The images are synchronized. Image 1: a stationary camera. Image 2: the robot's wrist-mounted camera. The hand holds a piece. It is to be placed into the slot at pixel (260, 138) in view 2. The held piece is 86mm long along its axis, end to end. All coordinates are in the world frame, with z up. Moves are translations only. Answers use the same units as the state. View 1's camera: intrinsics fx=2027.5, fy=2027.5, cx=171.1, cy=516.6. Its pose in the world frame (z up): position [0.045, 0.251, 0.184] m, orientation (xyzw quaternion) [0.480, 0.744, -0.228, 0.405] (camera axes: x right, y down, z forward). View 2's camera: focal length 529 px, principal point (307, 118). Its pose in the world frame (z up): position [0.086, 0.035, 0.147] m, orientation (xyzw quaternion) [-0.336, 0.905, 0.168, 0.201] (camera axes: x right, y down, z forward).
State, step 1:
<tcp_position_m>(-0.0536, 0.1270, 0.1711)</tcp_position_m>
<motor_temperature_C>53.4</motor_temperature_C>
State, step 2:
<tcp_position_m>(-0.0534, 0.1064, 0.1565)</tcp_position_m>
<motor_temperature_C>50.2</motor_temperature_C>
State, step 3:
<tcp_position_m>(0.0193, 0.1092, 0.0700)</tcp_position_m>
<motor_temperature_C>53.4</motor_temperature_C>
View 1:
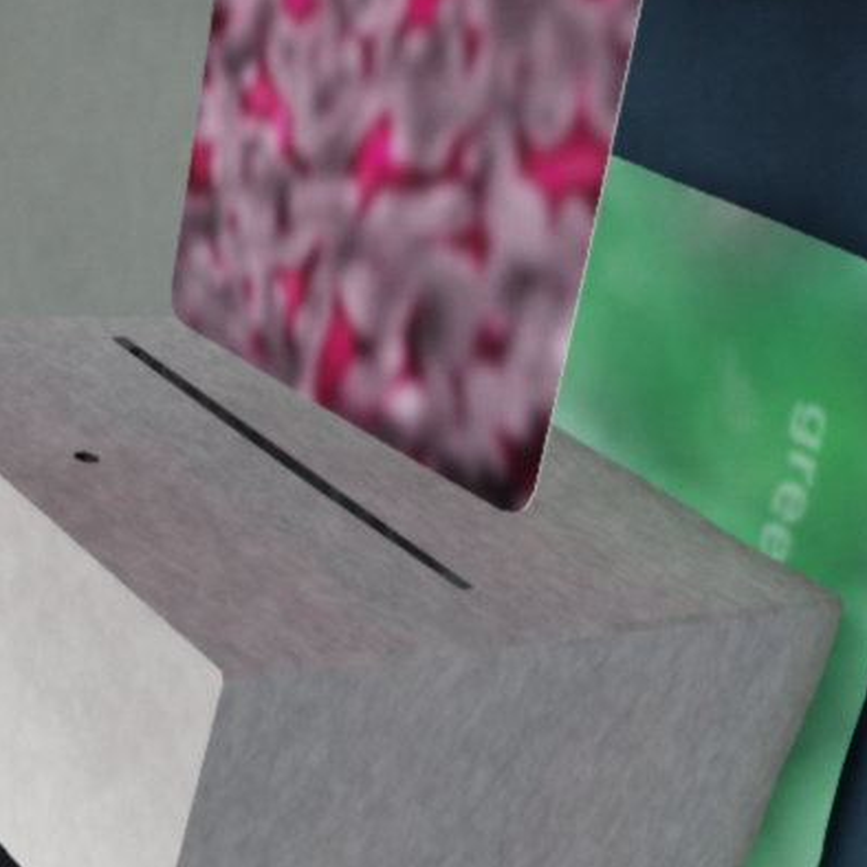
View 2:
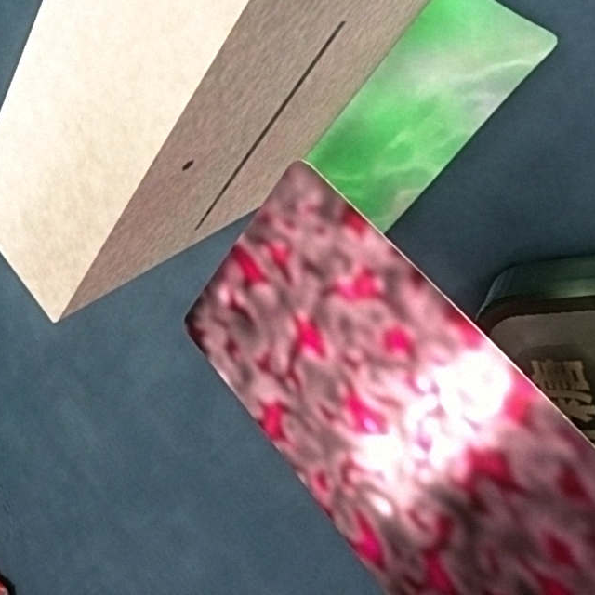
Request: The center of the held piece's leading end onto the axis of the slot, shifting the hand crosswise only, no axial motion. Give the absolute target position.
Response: (0.0193, 0.0912, 0.0602)
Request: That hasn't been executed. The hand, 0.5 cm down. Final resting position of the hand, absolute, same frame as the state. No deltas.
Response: (0.0193, 0.1092, 0.0650)
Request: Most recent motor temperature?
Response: 53.4 C
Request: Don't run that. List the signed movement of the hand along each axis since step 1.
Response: (0.0729, -0.0178, -0.1011)
